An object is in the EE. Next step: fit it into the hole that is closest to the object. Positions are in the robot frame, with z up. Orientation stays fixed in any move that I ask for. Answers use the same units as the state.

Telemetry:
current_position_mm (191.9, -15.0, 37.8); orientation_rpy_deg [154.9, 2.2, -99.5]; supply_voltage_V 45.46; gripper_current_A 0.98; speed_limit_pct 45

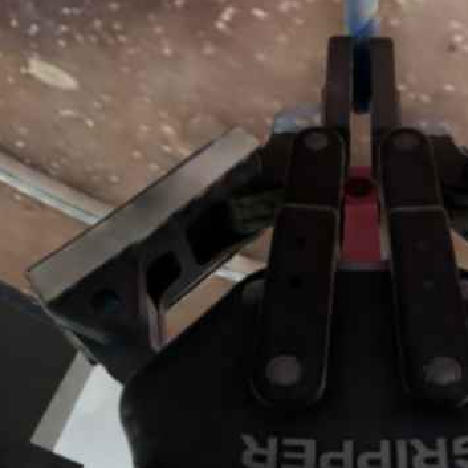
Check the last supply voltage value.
45.46 V
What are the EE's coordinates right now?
(191.9, -15.0, 37.8)
